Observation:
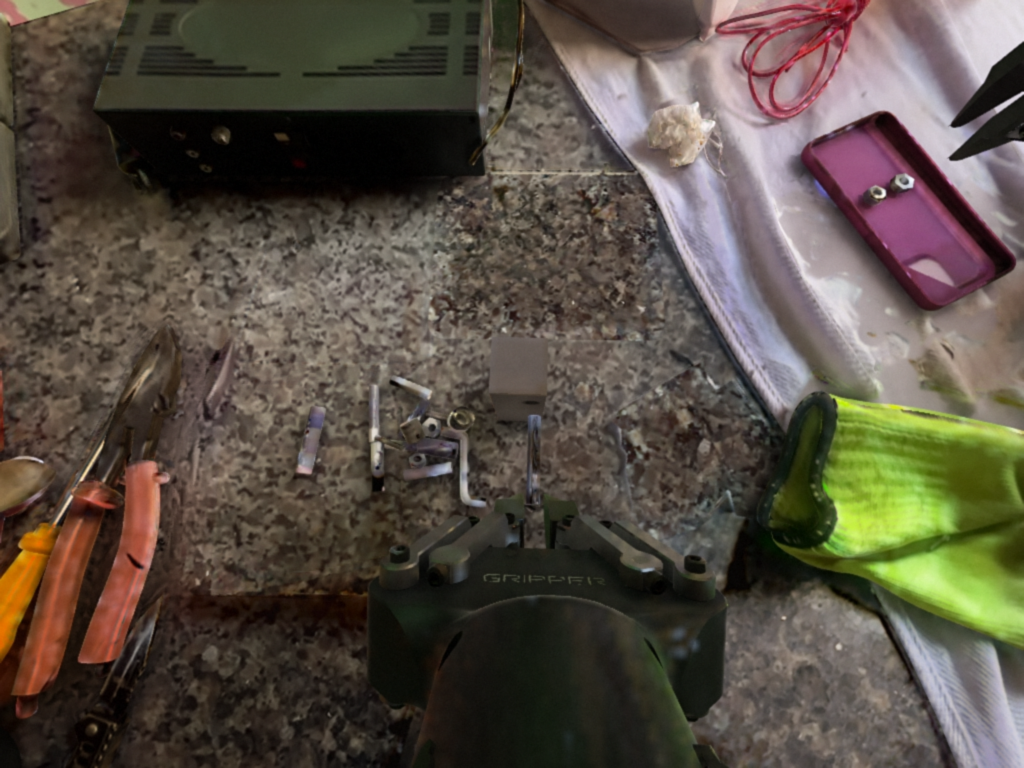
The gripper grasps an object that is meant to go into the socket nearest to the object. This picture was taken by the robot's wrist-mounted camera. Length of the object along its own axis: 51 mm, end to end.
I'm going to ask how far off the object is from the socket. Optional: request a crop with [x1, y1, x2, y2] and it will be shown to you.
[500, 370, 600, 470]
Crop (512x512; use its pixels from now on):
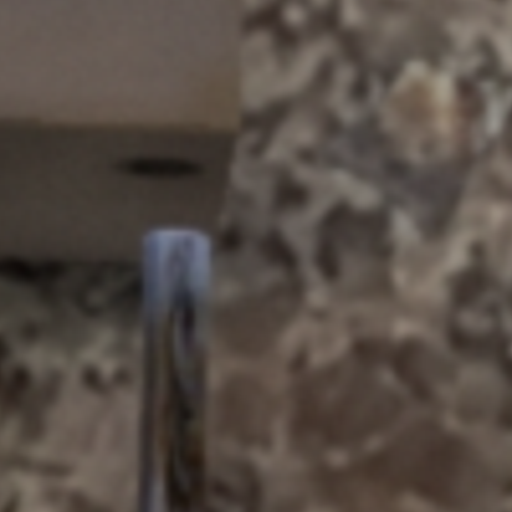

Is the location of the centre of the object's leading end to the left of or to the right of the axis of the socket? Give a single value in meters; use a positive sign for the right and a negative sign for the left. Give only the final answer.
0.0022

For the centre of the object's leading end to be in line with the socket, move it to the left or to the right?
Left

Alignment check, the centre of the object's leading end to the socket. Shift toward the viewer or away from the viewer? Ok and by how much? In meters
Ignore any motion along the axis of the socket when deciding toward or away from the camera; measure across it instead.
Unclear from this view: somewhere between 0.0060 m toward and 0.0050 m away. A closer look or another angle would help.

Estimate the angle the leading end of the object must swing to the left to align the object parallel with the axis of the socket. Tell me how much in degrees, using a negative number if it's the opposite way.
0
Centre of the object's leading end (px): [177, 235]
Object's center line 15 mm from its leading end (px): [174, 375]
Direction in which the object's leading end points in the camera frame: [0.03, -0.97, 0.26]
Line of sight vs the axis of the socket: 77°
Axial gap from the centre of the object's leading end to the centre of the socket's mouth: 0.0079 m
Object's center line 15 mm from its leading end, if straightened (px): [173, 375]
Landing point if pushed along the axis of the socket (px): [179, 163]
